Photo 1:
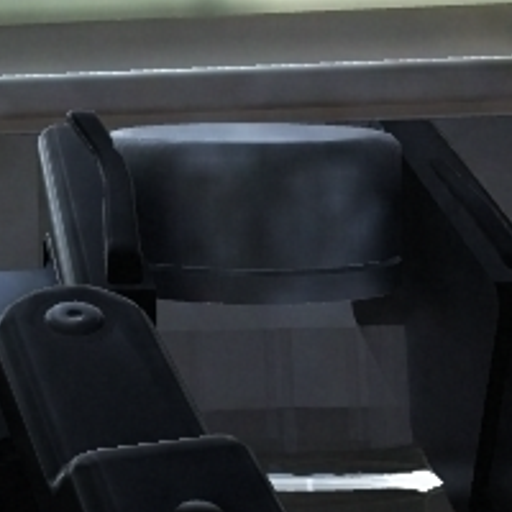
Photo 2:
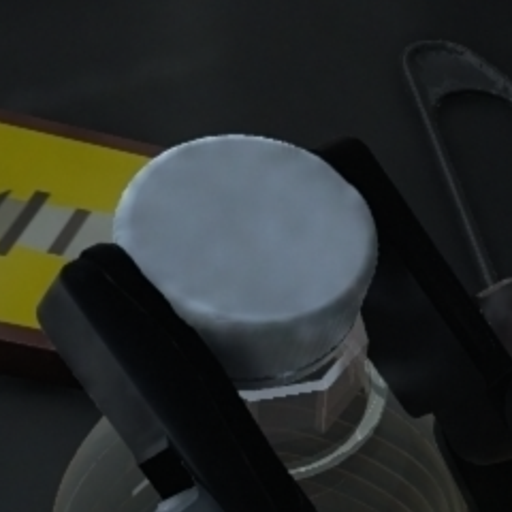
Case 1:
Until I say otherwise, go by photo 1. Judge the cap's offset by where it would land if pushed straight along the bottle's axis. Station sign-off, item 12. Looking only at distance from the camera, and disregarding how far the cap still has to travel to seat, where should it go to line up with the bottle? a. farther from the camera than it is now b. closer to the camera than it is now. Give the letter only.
b

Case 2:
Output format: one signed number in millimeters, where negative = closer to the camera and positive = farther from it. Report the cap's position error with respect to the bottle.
4

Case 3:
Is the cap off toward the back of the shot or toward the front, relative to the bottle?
Toward the back

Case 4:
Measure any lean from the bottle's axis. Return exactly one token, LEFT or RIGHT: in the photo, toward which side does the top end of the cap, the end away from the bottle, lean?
RIGHT

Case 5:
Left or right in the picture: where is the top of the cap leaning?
Right

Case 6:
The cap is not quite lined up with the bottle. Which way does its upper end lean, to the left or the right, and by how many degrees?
To the right, 2°

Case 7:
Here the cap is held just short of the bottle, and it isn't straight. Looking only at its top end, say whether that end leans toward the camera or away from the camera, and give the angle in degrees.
Toward the camera, 10°

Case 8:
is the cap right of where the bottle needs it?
no

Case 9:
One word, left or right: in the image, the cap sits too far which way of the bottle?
left
